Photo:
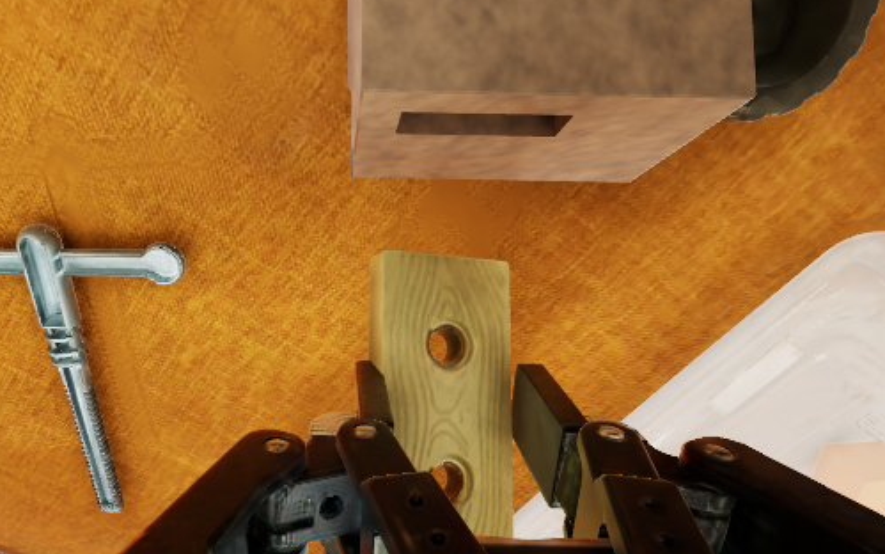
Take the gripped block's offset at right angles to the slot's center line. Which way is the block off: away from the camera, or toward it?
away

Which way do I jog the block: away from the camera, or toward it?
toward

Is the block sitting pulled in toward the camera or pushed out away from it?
Pushed out away from the camera, 24.0 mm.

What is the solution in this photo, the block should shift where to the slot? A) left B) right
B

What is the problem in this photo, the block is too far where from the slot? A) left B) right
A
